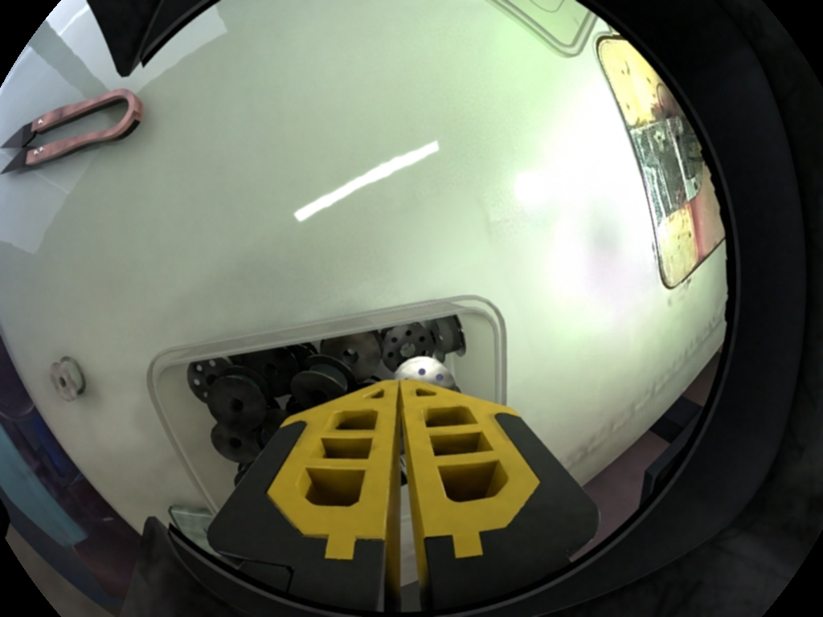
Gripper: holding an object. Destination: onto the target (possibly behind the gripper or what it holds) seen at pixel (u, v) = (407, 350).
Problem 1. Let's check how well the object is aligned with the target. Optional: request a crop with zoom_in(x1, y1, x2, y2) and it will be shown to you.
zoom_in(320, 290, 490, 460)
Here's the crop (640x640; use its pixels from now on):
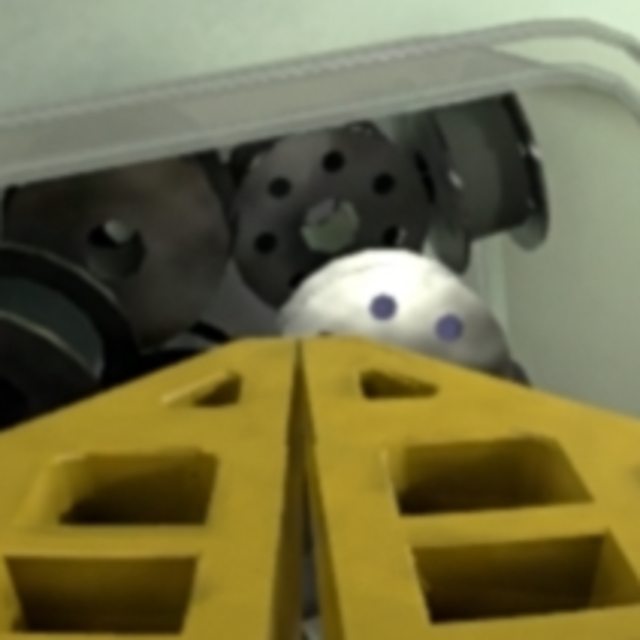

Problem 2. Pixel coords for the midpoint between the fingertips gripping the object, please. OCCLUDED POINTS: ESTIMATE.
(301, 387)

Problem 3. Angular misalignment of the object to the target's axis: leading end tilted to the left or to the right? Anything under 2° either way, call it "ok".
Right

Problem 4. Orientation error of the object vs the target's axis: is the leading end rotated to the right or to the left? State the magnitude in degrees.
Right, 10.0°

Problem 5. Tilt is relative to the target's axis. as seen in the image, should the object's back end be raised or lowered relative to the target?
it should be lowered.

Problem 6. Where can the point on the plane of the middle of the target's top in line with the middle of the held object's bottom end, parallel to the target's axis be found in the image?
(343, 298)

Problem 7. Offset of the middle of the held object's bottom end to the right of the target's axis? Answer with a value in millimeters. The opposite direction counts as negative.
+1.3

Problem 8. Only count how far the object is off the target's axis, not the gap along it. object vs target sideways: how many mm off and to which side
1.3 mm, right

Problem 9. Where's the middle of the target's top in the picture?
(330, 226)

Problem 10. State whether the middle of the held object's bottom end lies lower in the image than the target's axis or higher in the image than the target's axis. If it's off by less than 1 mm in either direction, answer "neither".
Lower

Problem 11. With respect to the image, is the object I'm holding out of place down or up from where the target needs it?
down

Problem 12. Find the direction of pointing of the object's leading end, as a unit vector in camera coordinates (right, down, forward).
[-0.07, 0.00, 1.00]

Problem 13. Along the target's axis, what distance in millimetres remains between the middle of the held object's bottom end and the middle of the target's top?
14.7 mm

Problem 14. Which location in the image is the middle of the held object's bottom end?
(382, 361)

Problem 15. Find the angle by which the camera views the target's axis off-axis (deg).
24.7°

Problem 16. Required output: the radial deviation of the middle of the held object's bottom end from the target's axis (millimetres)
8.2 mm
